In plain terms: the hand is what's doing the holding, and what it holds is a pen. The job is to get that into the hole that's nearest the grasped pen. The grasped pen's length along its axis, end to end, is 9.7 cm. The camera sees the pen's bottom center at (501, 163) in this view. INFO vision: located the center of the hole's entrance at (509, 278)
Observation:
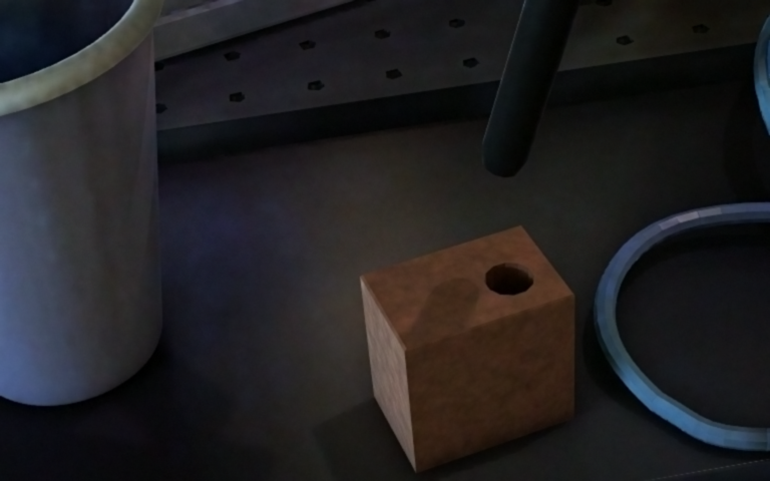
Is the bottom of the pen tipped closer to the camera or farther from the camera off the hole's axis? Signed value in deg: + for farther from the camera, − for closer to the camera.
5.4
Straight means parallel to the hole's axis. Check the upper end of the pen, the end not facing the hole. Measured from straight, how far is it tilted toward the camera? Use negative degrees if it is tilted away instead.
5.4°
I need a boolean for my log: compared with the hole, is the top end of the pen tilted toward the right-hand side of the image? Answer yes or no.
yes
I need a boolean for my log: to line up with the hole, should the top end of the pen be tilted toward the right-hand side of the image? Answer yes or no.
no
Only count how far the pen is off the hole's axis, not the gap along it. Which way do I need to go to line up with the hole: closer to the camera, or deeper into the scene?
Closer to the camera.
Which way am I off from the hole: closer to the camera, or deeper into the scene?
Deeper into the scene.
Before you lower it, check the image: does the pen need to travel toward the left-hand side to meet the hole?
No
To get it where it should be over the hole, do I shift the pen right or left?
right
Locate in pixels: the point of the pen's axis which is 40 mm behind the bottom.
(546, 21)
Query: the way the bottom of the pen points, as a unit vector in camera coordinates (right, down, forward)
[-0.17, 0.69, 0.70]
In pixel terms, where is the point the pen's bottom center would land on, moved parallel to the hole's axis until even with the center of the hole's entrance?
(504, 266)
